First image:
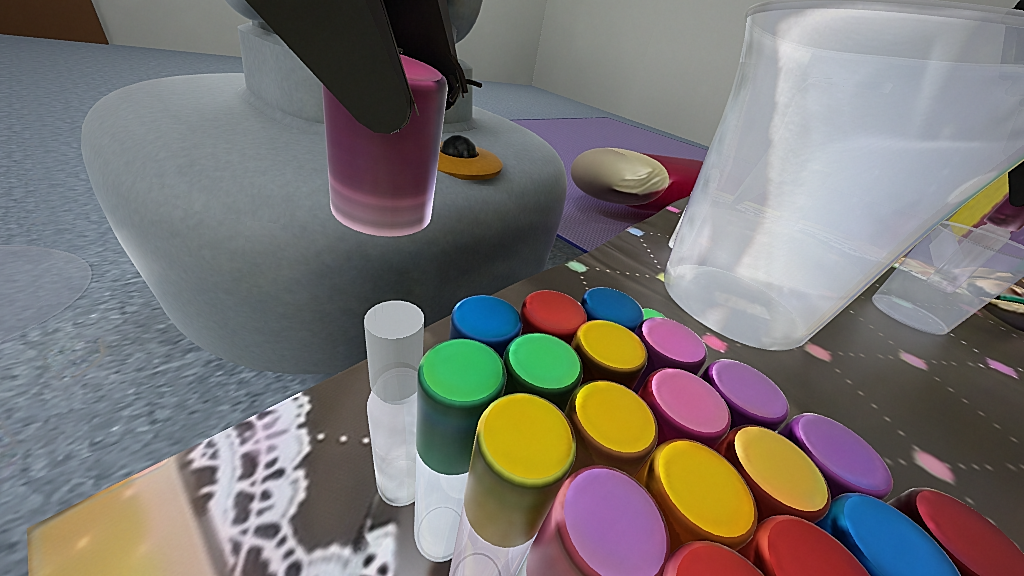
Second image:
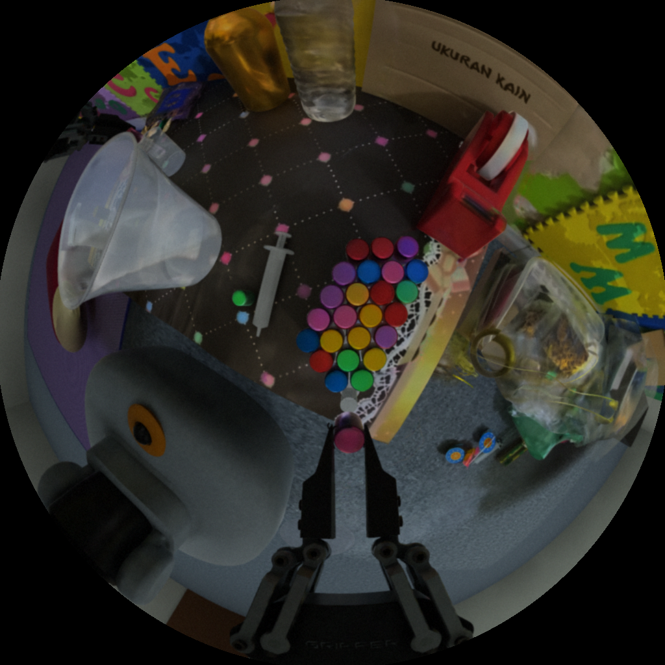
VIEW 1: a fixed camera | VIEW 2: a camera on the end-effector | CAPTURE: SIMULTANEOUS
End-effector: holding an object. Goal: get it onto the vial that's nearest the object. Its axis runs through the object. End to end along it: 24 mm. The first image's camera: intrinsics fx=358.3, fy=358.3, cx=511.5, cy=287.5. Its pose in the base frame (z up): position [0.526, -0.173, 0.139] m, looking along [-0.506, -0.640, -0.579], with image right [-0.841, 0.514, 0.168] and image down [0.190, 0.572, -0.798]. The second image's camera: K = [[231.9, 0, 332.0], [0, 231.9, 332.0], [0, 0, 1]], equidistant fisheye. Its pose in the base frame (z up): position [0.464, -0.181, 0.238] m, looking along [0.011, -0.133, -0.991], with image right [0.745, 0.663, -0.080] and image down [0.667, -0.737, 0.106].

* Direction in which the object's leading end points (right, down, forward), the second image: [0.03, 0.00, 1.00]
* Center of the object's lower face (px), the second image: [348, 424]
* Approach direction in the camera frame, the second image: [0.08, -0.11, 0.99]
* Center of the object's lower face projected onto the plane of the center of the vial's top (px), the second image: [348, 407]
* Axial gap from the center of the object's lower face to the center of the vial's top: 25 mm
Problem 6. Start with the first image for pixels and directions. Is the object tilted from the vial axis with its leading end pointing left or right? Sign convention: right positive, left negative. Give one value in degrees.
-4
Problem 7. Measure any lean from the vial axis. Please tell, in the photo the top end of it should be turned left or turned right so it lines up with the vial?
left
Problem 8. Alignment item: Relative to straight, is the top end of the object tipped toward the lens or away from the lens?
The top end is tipped 6° toward the lens.
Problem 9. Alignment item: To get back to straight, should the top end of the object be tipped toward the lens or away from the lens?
The top end should be tipped 6° away from the lens.
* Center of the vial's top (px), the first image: [395, 318]
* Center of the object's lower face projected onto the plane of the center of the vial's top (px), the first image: [387, 316]
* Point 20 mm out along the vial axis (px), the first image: [392, 238]
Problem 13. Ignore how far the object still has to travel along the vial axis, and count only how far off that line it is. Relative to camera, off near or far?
Far
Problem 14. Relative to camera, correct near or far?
Near
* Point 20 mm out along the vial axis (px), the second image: [348, 417]
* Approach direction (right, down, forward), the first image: [-0.17, 0.80, 0.58]
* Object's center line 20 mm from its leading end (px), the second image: [349, 437]
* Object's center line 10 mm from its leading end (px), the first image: [385, 156]
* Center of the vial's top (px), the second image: [348, 405]
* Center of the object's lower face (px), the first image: [383, 209]
